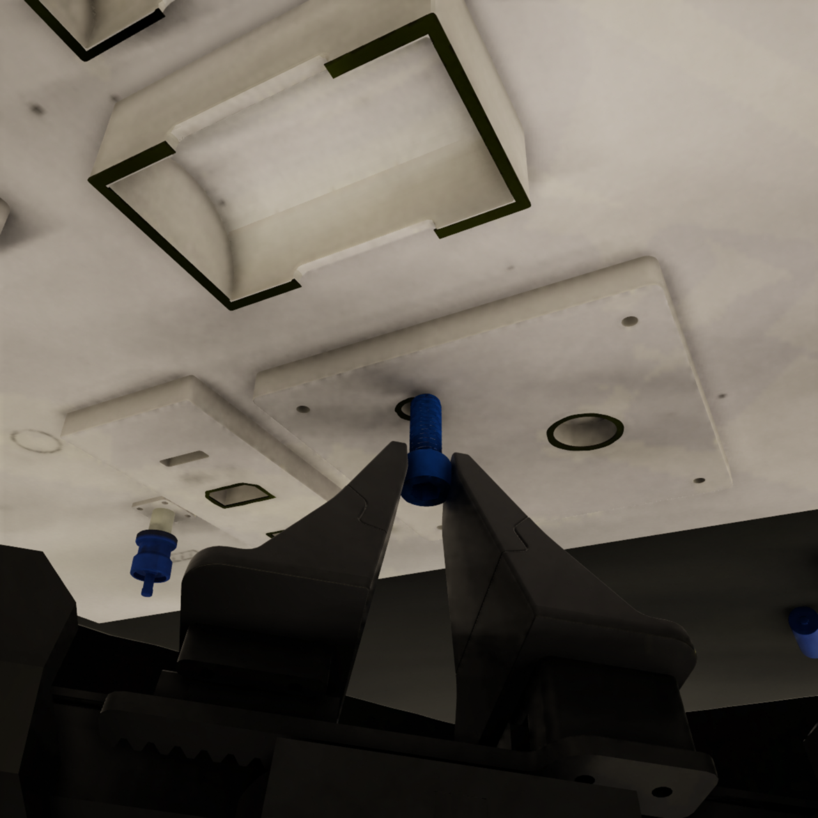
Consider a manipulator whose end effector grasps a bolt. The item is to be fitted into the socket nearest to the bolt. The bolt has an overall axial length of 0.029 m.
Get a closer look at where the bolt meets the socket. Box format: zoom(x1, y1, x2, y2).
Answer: zoom(320, 320, 510, 510)
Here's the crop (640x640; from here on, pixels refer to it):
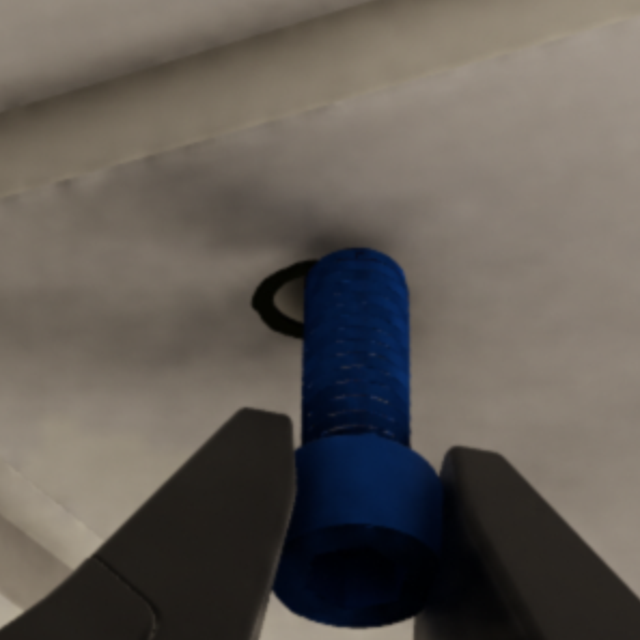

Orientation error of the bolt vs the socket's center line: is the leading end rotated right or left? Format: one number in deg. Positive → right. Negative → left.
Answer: -0.4

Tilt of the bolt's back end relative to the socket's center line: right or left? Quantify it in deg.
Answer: 0.4° right

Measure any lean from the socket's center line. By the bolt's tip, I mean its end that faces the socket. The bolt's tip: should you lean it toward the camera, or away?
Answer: toward

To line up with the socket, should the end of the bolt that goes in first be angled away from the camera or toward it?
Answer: toward

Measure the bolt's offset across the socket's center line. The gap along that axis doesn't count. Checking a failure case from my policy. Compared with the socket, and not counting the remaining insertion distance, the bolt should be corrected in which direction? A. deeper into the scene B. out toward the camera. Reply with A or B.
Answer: A

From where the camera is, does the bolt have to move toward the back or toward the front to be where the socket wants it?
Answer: back
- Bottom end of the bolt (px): [356, 283]
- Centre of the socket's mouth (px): [327, 301]
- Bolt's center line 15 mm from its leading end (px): [356, 430]
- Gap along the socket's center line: 3.5 mm
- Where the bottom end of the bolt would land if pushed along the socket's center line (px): [356, 246]
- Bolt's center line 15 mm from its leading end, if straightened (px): [354, 451]
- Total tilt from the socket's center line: 10.8°
